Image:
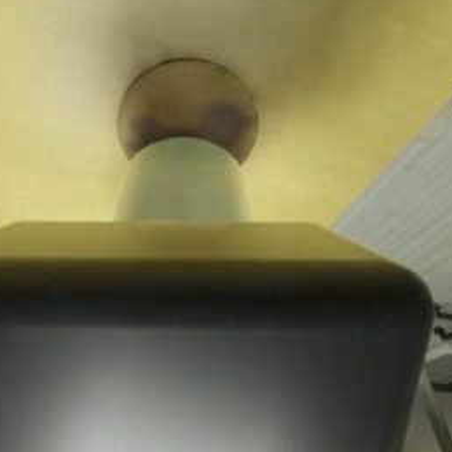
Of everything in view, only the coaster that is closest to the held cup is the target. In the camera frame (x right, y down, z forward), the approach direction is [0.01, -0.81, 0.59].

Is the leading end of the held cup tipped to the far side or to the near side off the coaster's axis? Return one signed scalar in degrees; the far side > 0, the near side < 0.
4
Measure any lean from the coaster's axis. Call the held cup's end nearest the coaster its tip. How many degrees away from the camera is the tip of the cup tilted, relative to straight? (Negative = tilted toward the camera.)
4°
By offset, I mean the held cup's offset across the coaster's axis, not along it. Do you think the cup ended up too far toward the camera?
No
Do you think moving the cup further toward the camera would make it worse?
No
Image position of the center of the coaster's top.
[187, 135]
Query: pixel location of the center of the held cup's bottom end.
[183, 192]
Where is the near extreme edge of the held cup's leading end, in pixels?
[183, 136]
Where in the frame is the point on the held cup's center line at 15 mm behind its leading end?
[183, 208]
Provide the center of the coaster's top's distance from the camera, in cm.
22.7 cm
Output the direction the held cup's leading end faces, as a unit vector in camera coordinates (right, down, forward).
[0.01, -0.76, 0.65]
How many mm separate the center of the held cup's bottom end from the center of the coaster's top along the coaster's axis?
26.5 mm
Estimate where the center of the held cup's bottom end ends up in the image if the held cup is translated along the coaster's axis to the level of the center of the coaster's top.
[183, 166]
